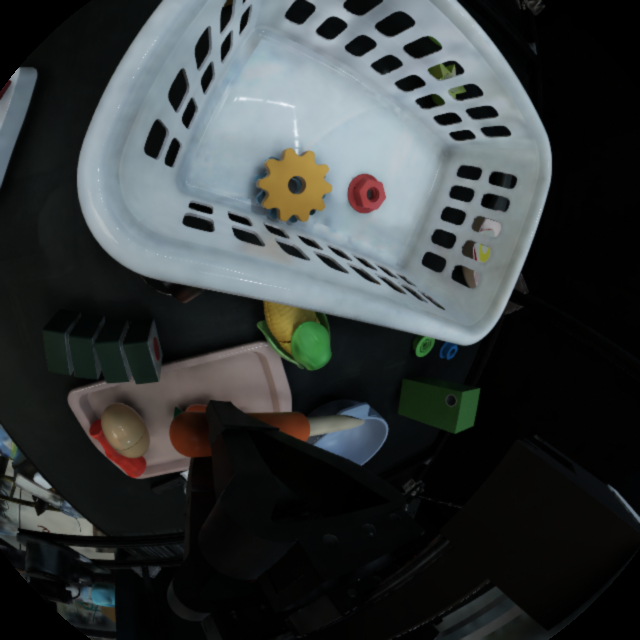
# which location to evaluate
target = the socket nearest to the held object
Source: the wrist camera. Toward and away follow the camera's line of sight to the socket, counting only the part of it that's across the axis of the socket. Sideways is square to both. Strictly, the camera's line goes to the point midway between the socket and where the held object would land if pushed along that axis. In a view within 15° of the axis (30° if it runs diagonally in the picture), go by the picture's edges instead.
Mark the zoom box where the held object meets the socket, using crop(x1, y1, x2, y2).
crop(280, 260, 510, 490)
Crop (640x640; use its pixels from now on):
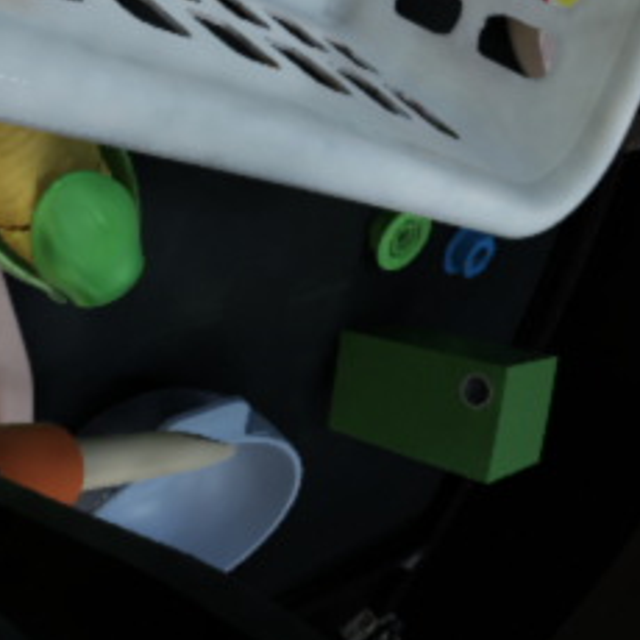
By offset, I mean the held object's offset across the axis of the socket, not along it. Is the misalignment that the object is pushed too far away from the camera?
No
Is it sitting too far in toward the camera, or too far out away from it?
Too far in toward the camera
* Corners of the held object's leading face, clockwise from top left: (199, 433), (237, 445), (234, 456), (196, 444)
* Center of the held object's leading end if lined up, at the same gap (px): (207, 440)
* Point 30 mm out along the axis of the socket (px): (438, 399)
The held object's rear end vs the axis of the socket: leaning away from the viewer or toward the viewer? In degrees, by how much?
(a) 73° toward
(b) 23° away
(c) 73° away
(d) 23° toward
d
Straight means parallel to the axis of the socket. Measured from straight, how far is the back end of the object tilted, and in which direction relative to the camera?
23°, toward the camera
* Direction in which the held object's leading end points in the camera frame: [0.59, 0.23, 0.77]
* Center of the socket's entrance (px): (475, 391)
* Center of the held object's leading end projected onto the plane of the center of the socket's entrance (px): (484, 392)
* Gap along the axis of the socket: 15.21 cm
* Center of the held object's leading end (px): (216, 444)
